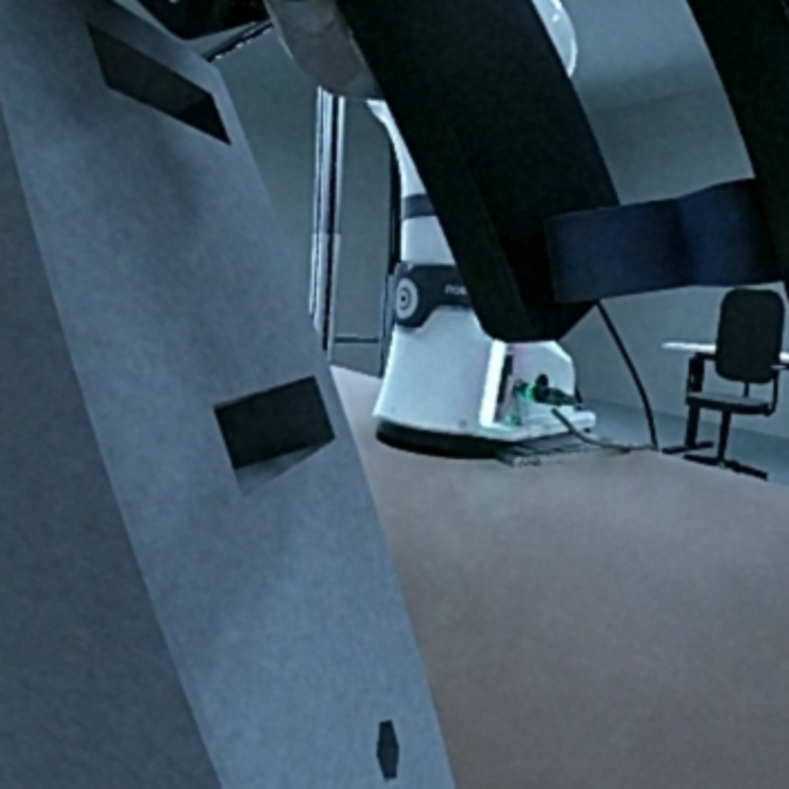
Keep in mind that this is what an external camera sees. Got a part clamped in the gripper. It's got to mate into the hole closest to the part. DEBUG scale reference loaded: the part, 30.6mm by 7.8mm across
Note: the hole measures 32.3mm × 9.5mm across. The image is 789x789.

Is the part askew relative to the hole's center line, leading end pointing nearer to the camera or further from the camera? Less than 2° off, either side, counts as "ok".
nearer
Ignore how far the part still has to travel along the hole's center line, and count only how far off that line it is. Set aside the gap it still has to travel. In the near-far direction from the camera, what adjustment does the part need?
Move it farther from the camera.
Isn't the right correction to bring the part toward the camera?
No
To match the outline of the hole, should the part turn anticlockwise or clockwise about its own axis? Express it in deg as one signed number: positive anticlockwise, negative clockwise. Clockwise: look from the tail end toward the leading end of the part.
-4.1
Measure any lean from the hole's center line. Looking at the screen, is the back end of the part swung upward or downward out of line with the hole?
downward
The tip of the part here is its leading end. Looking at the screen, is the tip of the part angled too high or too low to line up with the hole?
Too high
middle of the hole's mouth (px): (285, 425)
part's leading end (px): (550, 261)
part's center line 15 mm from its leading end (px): (694, 240)
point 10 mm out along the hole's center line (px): (363, 400)
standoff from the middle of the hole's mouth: 34.2 mm
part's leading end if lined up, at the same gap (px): (568, 327)
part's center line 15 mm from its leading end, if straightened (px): (689, 205)
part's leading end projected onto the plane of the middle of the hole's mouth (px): (236, 378)
